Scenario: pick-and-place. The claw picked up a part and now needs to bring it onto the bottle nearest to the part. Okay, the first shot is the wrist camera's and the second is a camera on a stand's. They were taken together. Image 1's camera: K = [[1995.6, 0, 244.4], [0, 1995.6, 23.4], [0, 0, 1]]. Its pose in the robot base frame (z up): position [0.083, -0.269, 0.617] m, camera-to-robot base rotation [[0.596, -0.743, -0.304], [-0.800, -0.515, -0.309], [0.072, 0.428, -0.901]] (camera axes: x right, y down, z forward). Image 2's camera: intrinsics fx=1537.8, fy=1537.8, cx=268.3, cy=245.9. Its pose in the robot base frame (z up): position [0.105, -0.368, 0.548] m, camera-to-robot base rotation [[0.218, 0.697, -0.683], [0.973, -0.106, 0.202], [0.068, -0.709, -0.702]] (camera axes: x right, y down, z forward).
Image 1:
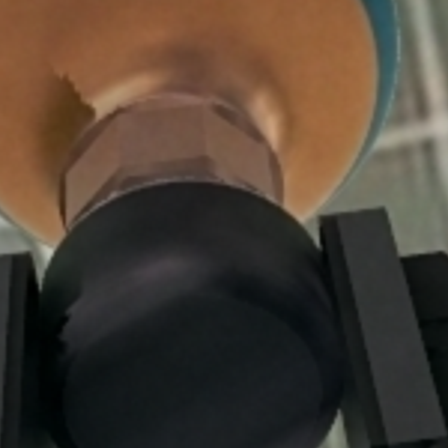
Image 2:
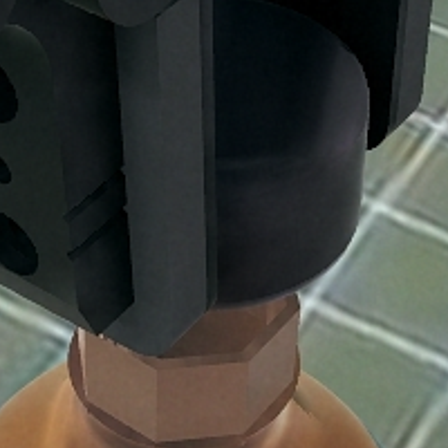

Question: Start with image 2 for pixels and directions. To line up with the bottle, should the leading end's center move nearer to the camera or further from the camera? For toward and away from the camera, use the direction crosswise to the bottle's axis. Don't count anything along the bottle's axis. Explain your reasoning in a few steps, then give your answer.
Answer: Image 2: leading end at (210, 216), bottle at (186, 285)
Image 1: leading end at (185, 289), bottle at (176, 251)
Let g be the gap along the axis, d the offset away from image 2's camera, and s the offset to the right in image 2
s ≈ 2.1 mm
In image 2 it looks 7.0 mm out along the axis: 0.69 g + 0.72 d - 0.01 s = 7.0
In image 1 it looks 0.5 mm across the axis (right is positive): -0.79 d - 0.61 s = 0.5
Solving: g = 12.5 mm, d = -2.3 mm
Final answer: Further
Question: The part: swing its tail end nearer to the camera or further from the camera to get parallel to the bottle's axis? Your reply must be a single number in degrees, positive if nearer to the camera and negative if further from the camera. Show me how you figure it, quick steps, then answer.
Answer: If it were straight, the part would be seen about 46° from end-on
It's seen about 49° from end-on
Its tail end leans 49 - 46 = 3° further from the camera, so its leading end points nearer to the camera
Final answer: 3
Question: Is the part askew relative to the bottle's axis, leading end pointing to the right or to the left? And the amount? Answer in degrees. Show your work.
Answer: Leading end at (210, 216)
10 mm back along its center line: (209, 137)
If it were straight, that would be at (214, 141)
The difference has a component of 5.4 px to the left
At about 10.46 px/mm, that's 5.4 / 10.46 = 0.5 mm
Its tail end leans asin(0.5 / 10) = 3° that way, so its leading end points to the right
Final answer: 3° right
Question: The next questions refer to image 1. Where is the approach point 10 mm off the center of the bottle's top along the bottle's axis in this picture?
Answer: (180, 301)
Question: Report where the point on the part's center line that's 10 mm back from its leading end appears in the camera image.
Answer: (189, 350)
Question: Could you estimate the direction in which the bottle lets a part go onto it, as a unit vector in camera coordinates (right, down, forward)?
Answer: [-0.07, -0.43, 0.90]
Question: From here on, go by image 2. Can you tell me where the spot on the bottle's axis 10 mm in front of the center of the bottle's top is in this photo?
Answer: (189, 217)
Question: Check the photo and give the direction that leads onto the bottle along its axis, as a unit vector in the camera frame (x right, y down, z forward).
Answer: [-0.07, 0.71, 0.70]
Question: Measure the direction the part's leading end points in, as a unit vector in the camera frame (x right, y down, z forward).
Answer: [-0.02, 0.74, 0.67]
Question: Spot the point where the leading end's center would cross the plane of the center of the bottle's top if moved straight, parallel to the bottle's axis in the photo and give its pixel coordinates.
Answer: (205, 301)
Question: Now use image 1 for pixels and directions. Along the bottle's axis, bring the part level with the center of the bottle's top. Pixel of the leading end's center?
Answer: (179, 227)
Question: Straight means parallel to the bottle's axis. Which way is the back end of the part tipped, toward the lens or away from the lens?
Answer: Away from the lens
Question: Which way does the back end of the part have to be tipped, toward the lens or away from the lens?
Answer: Toward the lens
